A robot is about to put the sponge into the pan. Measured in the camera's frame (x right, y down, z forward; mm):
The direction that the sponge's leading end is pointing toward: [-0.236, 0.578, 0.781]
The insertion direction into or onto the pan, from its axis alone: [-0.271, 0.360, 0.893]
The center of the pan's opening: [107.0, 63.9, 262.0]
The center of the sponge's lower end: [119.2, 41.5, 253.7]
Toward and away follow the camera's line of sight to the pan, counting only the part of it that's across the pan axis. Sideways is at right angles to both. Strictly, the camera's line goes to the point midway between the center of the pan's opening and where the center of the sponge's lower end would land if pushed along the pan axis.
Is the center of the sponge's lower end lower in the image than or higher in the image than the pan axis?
Higher

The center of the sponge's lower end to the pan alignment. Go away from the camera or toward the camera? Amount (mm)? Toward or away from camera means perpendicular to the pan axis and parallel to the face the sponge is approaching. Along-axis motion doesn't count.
12 mm toward

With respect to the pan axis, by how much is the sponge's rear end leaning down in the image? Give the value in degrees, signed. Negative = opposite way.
-14
